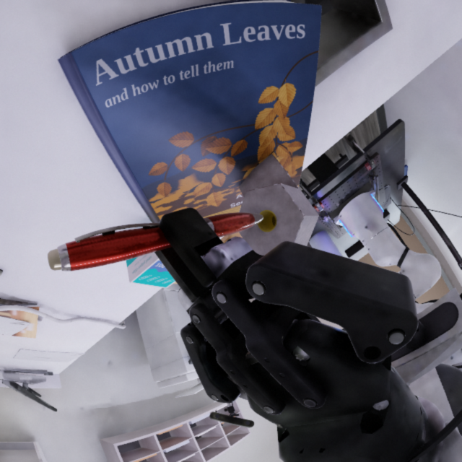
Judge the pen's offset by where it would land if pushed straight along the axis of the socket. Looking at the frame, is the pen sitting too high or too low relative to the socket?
Too high

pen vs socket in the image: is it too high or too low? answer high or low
high

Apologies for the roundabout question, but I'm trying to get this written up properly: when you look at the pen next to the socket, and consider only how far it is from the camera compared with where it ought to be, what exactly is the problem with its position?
It's too close to the camera

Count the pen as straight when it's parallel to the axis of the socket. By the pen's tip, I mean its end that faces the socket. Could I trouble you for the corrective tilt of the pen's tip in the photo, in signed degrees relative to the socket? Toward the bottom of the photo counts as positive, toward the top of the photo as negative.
+5°

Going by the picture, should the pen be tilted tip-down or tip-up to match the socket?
tip-down

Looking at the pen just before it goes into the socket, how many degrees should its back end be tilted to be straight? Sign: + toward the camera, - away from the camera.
+6°

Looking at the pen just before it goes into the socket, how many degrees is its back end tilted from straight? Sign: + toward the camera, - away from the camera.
-6°
